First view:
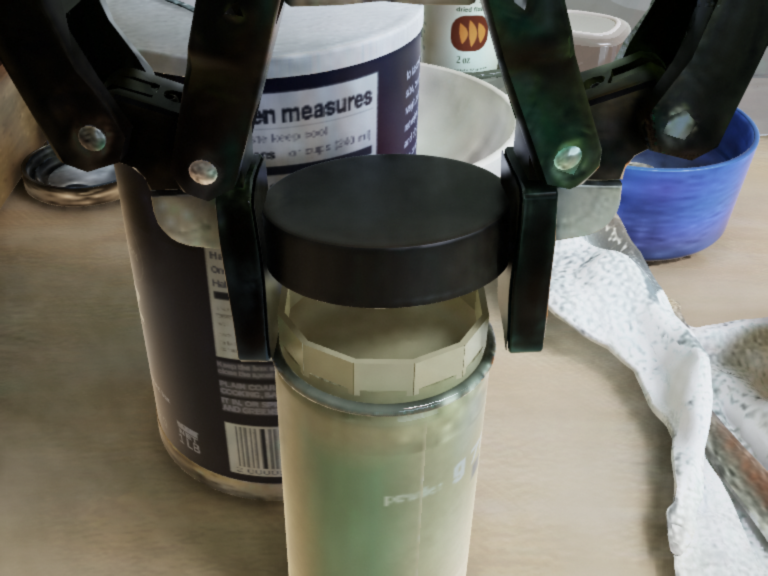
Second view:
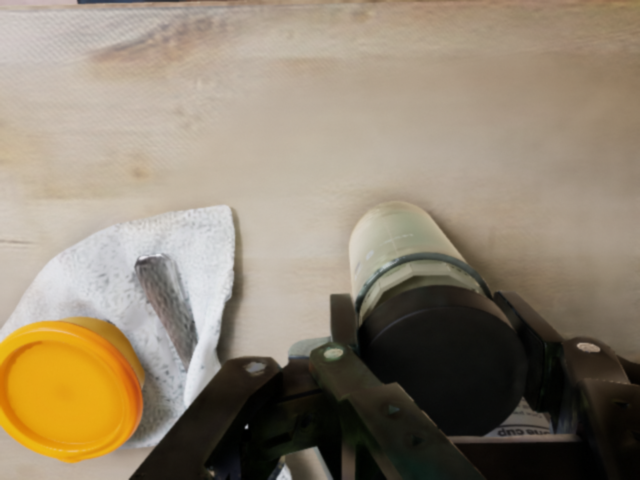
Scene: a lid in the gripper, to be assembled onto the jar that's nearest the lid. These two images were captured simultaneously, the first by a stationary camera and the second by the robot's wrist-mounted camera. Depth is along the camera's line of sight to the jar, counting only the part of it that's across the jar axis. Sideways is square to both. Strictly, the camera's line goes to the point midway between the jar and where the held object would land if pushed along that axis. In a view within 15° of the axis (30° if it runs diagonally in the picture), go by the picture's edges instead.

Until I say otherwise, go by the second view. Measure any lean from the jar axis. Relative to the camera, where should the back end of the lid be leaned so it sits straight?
Toward the camera

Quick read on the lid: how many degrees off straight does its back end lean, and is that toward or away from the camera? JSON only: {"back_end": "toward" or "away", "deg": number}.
{"back_end": "away", "deg": 7}

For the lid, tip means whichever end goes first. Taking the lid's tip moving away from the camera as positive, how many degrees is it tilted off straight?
-7°

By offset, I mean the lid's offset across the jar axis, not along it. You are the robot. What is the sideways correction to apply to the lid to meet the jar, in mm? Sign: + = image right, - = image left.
+1.9 mm

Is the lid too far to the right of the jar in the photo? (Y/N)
N

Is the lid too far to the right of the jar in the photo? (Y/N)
N

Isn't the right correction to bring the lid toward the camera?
Yes

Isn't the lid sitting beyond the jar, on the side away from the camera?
Yes
